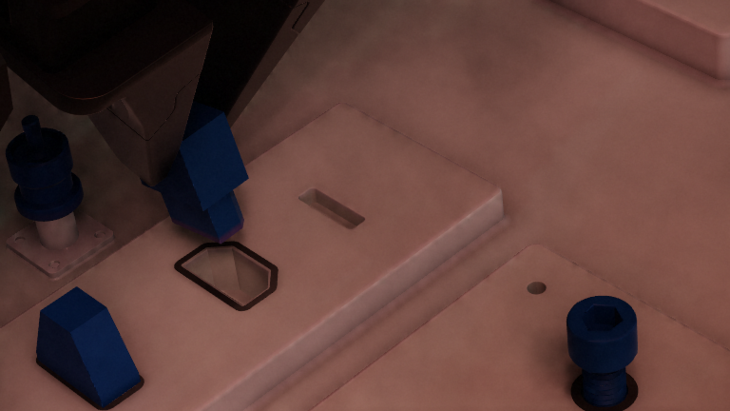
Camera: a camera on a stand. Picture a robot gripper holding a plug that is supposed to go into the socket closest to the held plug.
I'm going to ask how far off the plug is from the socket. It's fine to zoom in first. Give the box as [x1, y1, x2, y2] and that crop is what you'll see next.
[30, 80, 310, 360]
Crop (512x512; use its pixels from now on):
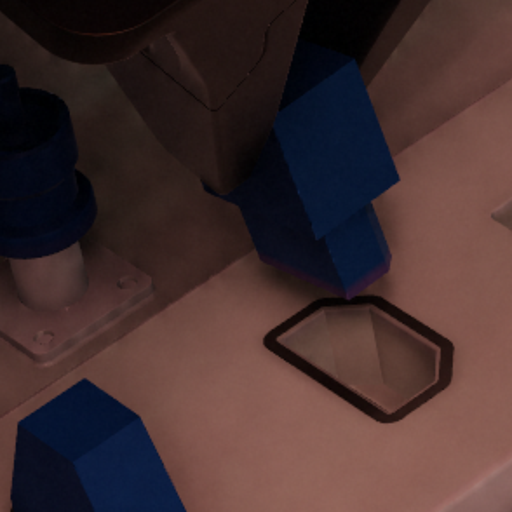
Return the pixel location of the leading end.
(330, 260)
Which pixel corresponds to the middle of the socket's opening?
(368, 350)
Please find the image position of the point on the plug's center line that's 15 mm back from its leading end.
(287, 150)
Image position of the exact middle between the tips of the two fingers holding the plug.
(260, 134)
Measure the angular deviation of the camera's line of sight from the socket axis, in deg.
49°
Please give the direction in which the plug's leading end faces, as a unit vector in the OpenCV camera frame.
[0.27, 0.80, 0.53]
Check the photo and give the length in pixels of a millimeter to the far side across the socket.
5.9
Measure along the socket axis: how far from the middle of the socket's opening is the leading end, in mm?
9.1 mm
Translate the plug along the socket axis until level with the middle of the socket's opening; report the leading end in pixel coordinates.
(343, 322)
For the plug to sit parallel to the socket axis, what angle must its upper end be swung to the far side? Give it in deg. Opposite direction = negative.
-8
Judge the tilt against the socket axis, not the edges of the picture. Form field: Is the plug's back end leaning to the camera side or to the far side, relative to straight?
The back end leans 8° to the far side.
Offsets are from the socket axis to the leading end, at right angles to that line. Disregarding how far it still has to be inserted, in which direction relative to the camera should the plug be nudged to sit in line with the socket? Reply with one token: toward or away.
toward
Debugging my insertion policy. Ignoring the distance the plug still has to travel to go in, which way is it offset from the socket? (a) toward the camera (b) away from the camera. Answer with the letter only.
b
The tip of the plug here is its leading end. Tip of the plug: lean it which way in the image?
Left
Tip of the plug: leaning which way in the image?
Right
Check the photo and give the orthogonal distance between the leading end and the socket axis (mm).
6.0 mm
